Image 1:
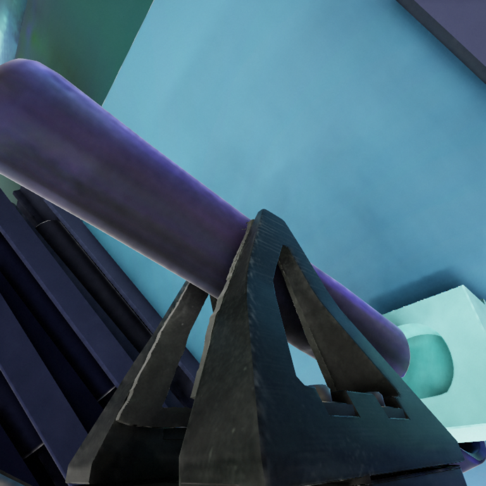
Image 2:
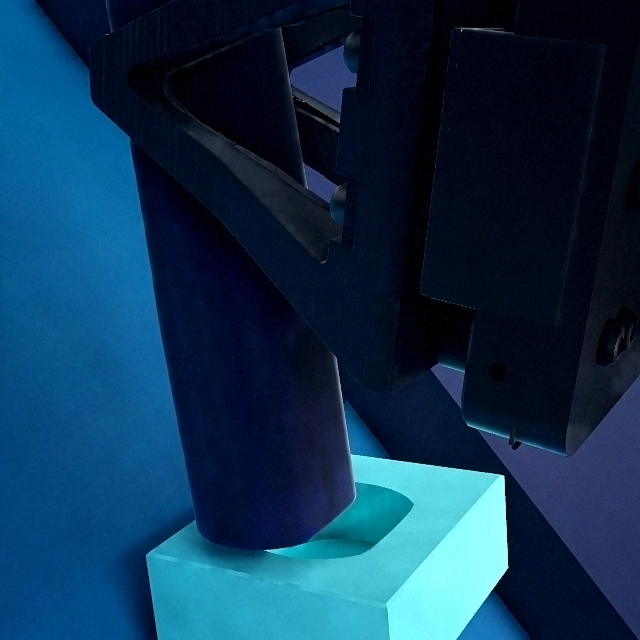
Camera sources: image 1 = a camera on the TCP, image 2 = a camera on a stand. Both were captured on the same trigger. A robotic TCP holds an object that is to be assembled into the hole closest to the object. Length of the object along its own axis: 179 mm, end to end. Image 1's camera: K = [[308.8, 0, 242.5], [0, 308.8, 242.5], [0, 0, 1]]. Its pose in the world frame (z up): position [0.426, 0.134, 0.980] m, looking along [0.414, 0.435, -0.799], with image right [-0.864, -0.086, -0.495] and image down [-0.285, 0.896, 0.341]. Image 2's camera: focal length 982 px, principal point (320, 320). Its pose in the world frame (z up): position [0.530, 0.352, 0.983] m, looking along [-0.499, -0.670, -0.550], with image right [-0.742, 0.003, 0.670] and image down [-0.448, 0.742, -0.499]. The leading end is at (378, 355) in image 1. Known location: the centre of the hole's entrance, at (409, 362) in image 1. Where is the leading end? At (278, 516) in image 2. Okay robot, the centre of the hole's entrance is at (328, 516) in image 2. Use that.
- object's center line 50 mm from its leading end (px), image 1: (310, 310)
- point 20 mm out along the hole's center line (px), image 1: (384, 348)
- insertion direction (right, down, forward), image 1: [0.76, 0.48, 0.43]
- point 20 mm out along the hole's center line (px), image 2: (320, 431)
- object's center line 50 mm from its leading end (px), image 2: (239, 284)
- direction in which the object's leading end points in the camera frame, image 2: [0.14, 0.97, 0.21]
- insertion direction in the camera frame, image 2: [0.09, 0.97, 0.25]
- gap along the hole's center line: 4.7 mm
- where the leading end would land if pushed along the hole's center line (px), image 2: (280, 536)
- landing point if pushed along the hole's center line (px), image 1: (383, 358)
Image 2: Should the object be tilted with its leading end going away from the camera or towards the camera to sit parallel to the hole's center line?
away
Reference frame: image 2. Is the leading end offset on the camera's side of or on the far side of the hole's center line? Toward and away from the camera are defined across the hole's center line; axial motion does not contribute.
camera's side
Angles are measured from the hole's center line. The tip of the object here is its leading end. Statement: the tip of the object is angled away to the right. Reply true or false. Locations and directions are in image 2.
true
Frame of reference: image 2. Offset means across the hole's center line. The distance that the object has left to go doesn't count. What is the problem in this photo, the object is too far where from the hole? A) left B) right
A
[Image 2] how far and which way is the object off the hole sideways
10.6 mm left
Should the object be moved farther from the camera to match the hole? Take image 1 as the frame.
No
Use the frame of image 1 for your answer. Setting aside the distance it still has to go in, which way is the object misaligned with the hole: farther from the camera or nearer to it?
Farther
